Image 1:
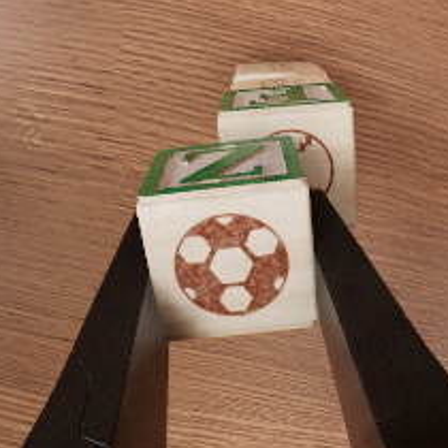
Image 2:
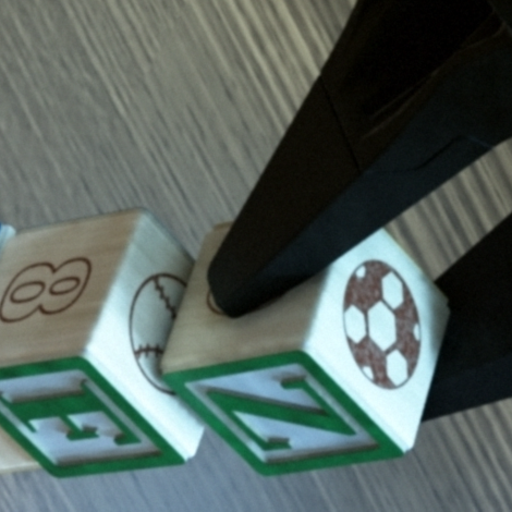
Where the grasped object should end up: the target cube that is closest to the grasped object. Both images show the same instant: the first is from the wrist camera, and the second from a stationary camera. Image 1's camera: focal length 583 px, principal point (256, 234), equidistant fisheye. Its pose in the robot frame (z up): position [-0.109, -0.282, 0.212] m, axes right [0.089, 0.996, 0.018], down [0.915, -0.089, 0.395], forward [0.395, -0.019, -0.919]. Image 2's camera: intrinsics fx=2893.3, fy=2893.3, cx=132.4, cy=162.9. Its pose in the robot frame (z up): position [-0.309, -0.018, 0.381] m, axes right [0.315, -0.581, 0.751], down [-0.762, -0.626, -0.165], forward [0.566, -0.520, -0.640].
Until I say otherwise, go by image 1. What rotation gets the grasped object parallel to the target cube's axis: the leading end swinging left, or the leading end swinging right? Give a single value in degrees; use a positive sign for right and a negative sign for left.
0

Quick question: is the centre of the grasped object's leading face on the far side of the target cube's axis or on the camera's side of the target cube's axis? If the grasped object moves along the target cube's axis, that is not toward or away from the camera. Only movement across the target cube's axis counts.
far side

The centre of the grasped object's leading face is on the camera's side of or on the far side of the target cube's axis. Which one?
far side

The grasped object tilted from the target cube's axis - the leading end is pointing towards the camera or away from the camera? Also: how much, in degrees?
towards, 1°

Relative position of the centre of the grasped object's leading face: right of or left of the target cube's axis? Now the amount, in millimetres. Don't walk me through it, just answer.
left, 13 mm

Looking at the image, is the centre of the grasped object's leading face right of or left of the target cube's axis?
left

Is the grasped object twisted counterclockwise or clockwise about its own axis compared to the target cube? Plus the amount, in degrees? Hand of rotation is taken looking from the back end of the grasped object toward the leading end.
counterclockwise, 1°
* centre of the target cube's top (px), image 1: (290, 172)
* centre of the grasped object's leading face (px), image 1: (233, 205)
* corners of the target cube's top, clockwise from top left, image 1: (215, 112), (354, 100), (358, 228), (230, 240)
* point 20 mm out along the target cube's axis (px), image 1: (298, 203)
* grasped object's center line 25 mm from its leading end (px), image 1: (231, 255)
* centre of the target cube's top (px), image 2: (170, 333)
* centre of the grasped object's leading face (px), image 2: (233, 351)
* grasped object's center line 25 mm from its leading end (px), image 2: (358, 329)
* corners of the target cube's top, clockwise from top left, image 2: (145, 202), (250, 315), (195, 466), (83, 353)
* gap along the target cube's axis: 1 mm
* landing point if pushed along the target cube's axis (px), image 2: (229, 352)
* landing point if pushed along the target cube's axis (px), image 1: (233, 203)
